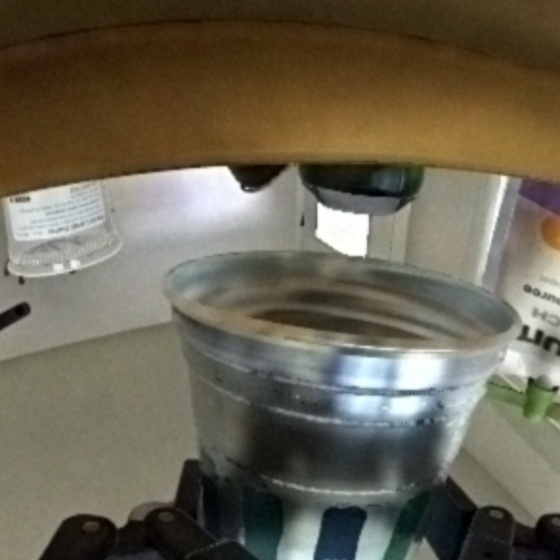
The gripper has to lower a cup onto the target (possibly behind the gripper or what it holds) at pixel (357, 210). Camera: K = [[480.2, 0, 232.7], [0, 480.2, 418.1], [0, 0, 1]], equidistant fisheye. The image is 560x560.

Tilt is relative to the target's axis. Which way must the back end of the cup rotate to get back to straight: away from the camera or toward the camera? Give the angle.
Away from the camera, 11°
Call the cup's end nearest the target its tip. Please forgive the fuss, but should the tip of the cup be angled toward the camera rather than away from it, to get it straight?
Yes
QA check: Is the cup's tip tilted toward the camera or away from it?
The tip is tilted 11° away from the camera.
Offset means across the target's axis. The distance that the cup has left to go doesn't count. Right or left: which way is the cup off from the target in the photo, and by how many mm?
Left, 1.9 mm
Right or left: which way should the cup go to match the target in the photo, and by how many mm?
Right, 1.9 mm
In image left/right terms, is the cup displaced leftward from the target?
Yes
